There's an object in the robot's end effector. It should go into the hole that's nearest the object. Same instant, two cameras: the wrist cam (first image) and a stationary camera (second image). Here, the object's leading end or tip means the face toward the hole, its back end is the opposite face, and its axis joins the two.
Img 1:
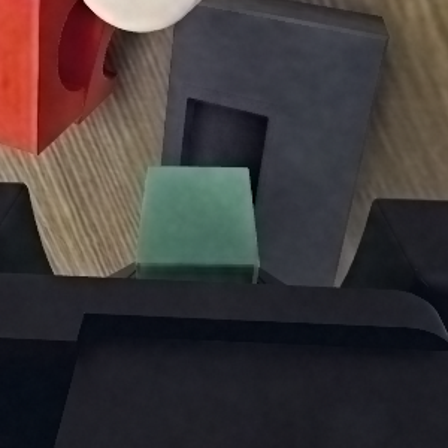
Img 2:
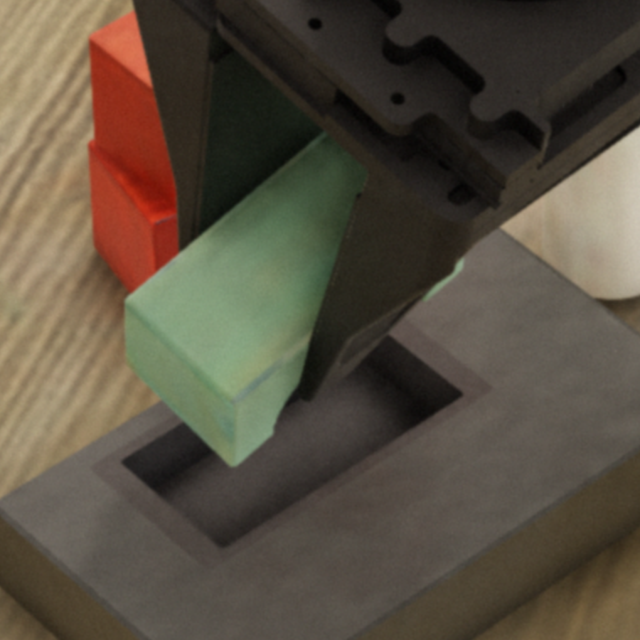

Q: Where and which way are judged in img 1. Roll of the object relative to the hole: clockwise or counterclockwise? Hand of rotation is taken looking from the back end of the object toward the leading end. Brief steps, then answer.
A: Across its leading end, its midline runs from (150, 230) to (242, 231)
Matched to the hole, that would run from (150, 228) to (242, 233)
So it's rolled about 3° counterclockwise
Final answer: Counterclockwise

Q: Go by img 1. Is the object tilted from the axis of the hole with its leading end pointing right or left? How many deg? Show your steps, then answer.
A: Leading end at (196, 231)
10 mm back along its center line: (195, 262)
If it were straight, that would be at (186, 255)
The difference has a component of 11.0 px right
At about 3.4 px/mm, that's 11.0 / 3.4 = 3.2 mm
Its back end leans asin(3.2 / 10) = 19° that way, so its leading end points left
Final answer: Left, 19°

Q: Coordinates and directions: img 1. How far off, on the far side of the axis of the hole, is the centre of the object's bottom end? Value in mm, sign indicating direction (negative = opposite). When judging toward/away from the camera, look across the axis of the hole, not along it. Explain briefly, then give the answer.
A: Img 1: leading end at (196, 231), hole at (217, 178)
Img 2: leading end at (295, 316), hole at (293, 427)
Let g be the gap along the axis, d the offset away from img 1's camera, and s the offset to the right in img 1
s ≈ -0.5 mm
In img 1 it looks 17.1 mm out along the axis: 0.63 g + 0.78 d = 17.1
In img 2 it looks 21.0 mm out along the axis: 0.7 g - 0.34 d - 0.63 s = 21.0
Solving: g = 28.9 mm, d = -1.4 mm
Final answer: -1.4

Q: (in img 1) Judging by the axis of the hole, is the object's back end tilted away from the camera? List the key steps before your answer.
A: Leading end at (196, 231)
10 mm back along its center line: (195, 262)
If it were straight, that would be at (186, 255)
The difference has a component of 3.9 px away from the camera
At about 2.6 px/mm, that's 3.9 / 2.6 = 1.5 mm
Its back end leans asin(1.5 / 10) = 9° that way, so its leading end points toward the camera
Final answer: Yes
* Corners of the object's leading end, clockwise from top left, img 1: (147, 163), (248, 165), (236, 286), (152, 285)
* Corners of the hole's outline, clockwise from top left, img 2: (119, 461), (361, 312), (465, 394), (222, 549)
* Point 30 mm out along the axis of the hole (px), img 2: (290, 316)
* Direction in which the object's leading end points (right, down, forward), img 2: [-0.05, 0.42, 0.90]
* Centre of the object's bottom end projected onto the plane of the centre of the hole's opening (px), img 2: (298, 423)
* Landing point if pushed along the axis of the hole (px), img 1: (217, 174)
